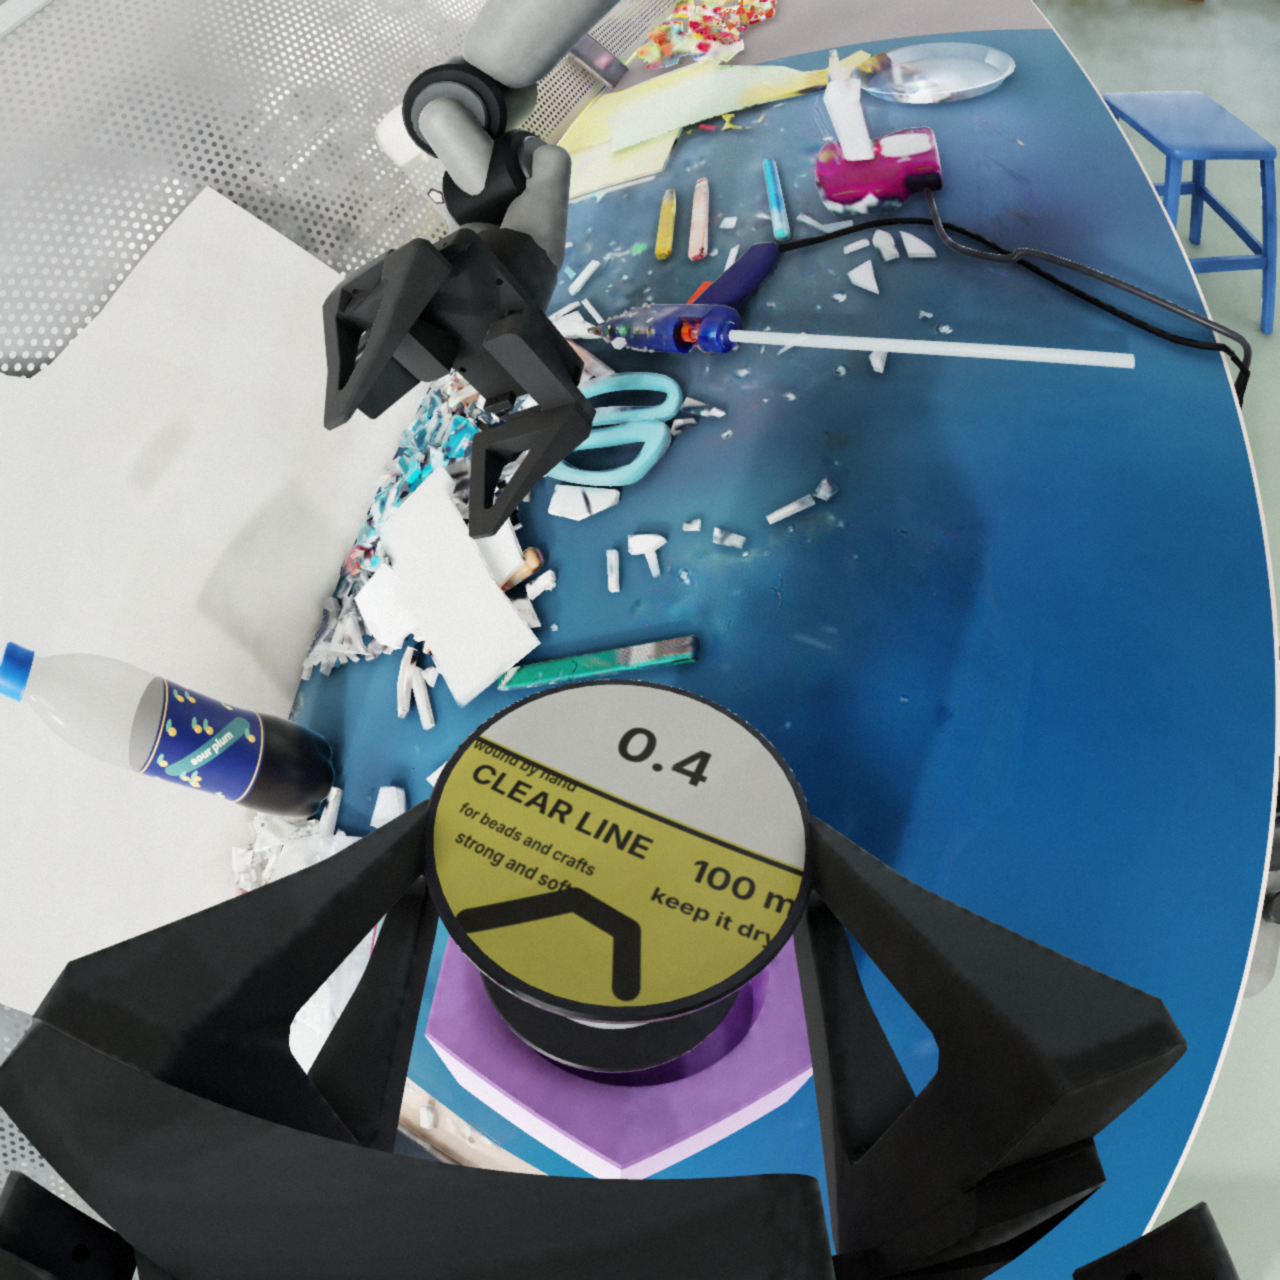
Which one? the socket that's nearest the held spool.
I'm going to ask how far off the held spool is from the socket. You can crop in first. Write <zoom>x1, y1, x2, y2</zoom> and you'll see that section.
<zoom>330, 720, 840, 1230</zoom>
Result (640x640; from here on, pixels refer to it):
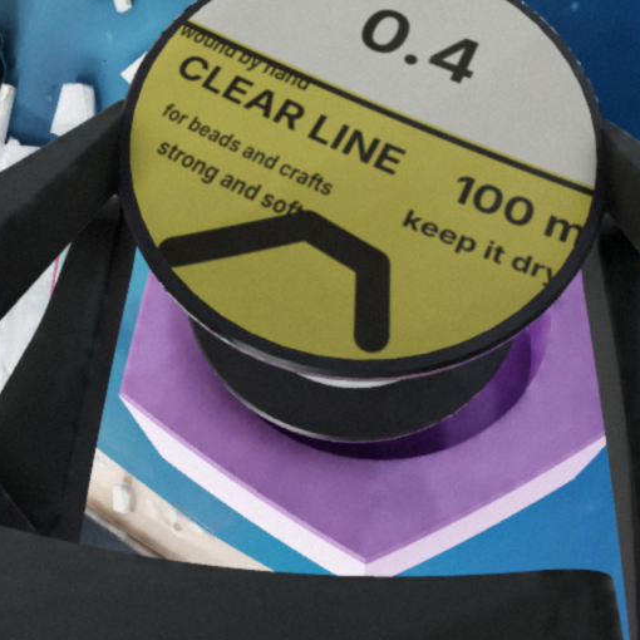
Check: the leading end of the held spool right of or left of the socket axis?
Left
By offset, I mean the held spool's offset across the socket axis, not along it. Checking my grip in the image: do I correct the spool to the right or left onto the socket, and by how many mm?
Right, 5 mm
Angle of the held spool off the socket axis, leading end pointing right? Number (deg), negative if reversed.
-1
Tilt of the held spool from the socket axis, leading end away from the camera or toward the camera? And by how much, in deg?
Away, 10°
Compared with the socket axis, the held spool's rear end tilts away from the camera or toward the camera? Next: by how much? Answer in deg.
Toward, 10°
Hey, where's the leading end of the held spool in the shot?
[354, 281]
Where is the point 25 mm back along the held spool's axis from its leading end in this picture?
[357, 236]
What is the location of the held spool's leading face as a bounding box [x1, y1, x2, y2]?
[187, 139, 520, 442]
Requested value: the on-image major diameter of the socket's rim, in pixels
346 px
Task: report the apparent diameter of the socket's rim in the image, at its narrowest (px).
294 px
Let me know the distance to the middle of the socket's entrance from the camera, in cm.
17.3 cm
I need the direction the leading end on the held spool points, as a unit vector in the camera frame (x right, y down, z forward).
[-0.06, 0.73, 0.68]
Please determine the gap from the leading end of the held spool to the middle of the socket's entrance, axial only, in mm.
7 mm
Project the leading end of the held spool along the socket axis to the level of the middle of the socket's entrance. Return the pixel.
[354, 297]
